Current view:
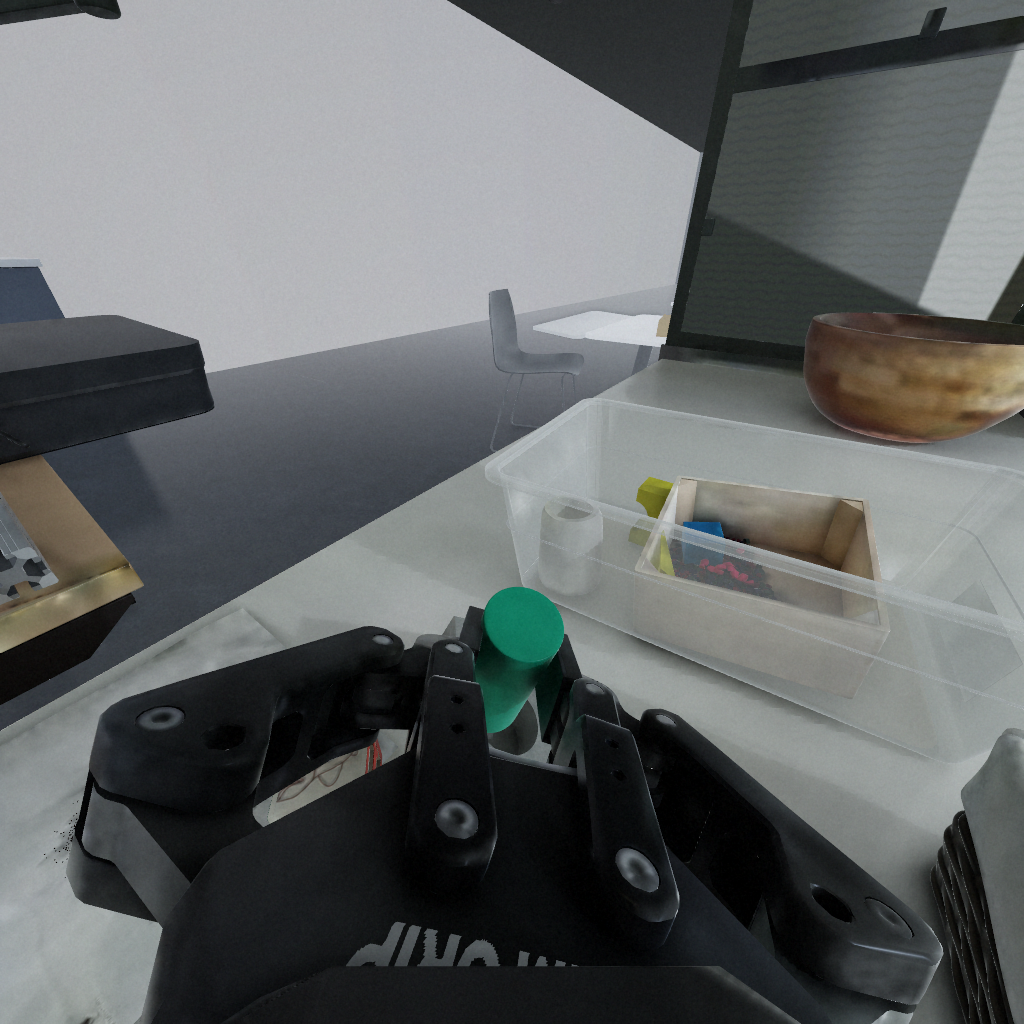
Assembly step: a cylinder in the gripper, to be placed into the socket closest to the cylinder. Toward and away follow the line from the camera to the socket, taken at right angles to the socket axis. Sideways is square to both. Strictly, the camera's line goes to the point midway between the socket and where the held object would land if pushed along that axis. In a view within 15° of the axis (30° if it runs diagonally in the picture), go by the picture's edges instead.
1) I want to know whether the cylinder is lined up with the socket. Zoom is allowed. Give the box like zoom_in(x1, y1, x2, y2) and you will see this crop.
zoom_in(380, 570, 670, 860)
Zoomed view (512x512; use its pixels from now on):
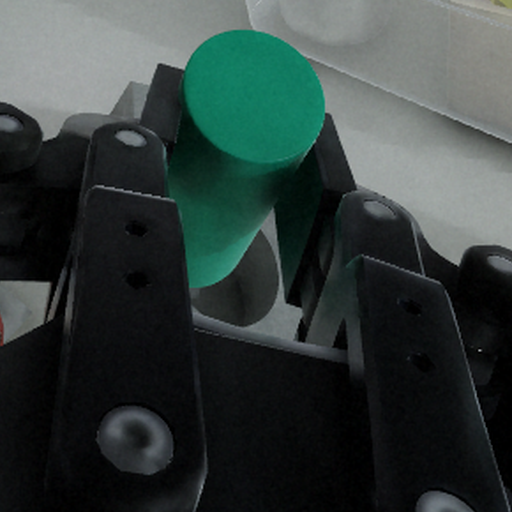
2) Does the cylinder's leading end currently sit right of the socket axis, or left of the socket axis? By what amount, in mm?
left, 11.8 mm
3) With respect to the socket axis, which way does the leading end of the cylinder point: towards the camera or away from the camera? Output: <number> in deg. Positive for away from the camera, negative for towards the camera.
15.8
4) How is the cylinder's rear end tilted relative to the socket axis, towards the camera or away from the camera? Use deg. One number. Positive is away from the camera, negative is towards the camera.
-15.8
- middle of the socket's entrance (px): (225, 260)
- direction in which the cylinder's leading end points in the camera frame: [-0.25, 0.71, 0.66]
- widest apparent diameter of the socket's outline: 133 px
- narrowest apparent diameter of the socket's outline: 100 px
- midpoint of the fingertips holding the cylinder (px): (230, 132)
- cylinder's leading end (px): (190, 225)
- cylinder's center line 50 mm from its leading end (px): (242, 122)
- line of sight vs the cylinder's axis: 25.1°
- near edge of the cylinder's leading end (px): (151, 271)
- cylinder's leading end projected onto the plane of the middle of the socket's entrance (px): (178, 240)
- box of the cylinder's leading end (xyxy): [133, 168, 246, 288]
